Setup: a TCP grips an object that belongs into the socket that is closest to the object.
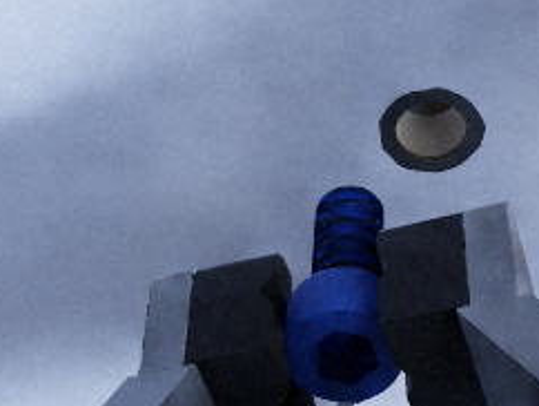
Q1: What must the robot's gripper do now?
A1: Swing the object's tail end 2.1 deg right and 3.8 deg farther from the camera, pivoting on its leading end. Move the object 10.2 mm right and 3.3 mm closer to the camera. Then push it straight in.
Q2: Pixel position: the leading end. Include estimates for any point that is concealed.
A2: (349, 212)
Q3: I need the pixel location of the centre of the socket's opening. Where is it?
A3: (431, 131)
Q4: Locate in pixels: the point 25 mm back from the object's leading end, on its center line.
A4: (339, 341)
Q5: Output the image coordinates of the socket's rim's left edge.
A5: (395, 132)
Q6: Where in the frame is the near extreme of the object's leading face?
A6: (348, 182)
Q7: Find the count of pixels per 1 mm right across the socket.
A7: 8.1
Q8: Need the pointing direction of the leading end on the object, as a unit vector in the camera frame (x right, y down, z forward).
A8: [0.07, -0.60, 0.80]
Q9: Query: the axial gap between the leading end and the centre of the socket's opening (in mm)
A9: 11.6 mm
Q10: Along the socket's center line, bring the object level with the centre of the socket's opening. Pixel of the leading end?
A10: (350, 156)
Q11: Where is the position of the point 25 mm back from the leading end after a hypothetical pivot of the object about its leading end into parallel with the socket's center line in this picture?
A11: (348, 352)
